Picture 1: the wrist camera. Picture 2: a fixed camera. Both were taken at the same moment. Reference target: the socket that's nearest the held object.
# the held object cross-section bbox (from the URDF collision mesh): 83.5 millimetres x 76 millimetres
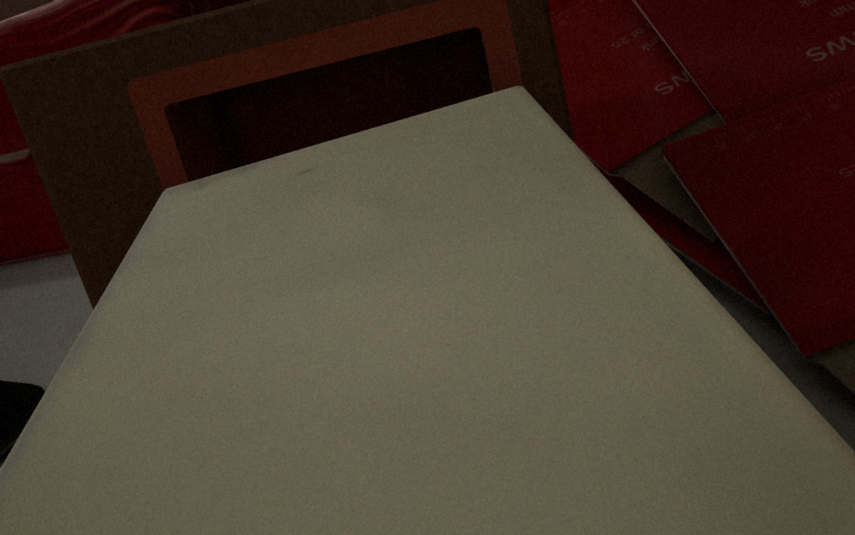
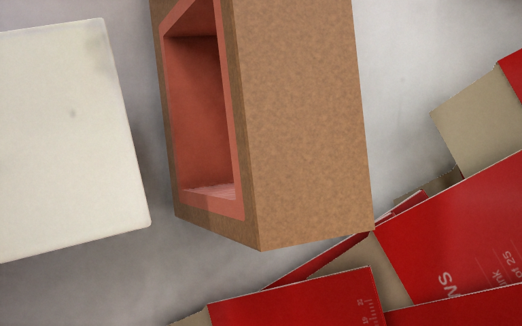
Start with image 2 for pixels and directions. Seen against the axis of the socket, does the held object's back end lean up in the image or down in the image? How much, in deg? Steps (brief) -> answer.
Leading end at [126, 130]
30 mm back along its center line: [53, 144]
If it were straight, that would be at [51, 137]
The difference has a component of 7.8 px down in the image
At about 2.44 px/mm, that's 7.8 / 2.44 = 3.2 mm
Its back end leans asin(3.2 / 30) = 6° that way, so its leading end points up in the image
So: down, 6°
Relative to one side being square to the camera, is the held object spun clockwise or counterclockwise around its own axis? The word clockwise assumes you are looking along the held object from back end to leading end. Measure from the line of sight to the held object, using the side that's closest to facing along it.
counterclockwise
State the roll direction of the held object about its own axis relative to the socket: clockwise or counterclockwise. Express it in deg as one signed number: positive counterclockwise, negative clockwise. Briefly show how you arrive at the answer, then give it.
Across its leading end, its midline runs from [106, 42] to [145, 216]
Matched to the socket, that would run from [106, 42] to [145, 215]
So it's rolled about 2° counterclockwise
So: 2
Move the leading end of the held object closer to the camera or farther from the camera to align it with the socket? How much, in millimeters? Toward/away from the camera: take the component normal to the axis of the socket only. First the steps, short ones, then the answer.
Image 2: leading end at [126, 130], socket at [193, 104]
Image 1: leading end at [398, 312], socket at [365, 236]
Let g be the gap along the axis, d the offset away from image 2's camera, and s the offset downward in image 2
s ≈ 8.1 mm
In image 2 it looks 29.6 mm out along the axis: 0.97 g + 0.26 d = 29.6
In image 1 it looks 13.6 mm out along the axis: 0.31 g + 0.83 d - 0.47 s = 13.6
Solving: g = 27.7 mm, d = 10.6 mm
So: closer, 10.6 mm
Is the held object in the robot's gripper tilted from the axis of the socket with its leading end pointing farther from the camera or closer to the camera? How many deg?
closer, 6°
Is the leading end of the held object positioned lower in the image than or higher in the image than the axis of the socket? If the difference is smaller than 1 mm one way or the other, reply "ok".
lower
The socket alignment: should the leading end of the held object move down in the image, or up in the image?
up
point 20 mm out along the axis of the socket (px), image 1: [356, 262]
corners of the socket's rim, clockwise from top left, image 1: [162, 105], [480, 25], [552, 355], [268, 414]
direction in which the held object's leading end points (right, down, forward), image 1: [-0.09, -0.40, 0.91]
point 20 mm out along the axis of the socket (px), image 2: [146, 108]
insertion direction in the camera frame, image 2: [0.92, -0.12, 0.37]
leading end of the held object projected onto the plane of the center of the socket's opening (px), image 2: [189, 124]
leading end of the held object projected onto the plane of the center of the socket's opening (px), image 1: [405, 270]
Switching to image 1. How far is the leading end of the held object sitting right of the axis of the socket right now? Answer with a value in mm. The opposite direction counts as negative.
11.7
